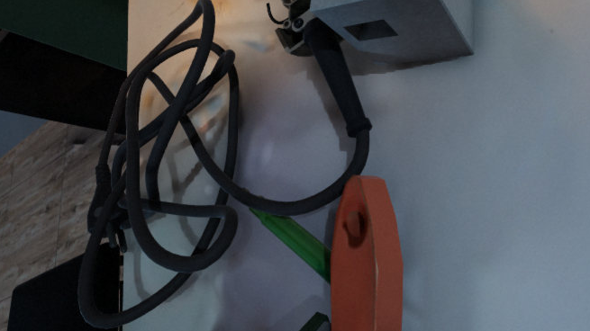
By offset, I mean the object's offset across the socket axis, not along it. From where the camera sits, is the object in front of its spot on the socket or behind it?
in front
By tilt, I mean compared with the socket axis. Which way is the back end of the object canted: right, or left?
It's canted right.
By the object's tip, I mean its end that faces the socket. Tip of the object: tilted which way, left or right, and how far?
2° to the left
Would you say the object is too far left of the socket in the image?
No
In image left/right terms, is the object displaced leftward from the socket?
No
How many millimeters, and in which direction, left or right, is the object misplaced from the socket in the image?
3 mm, right
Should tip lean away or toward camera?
away
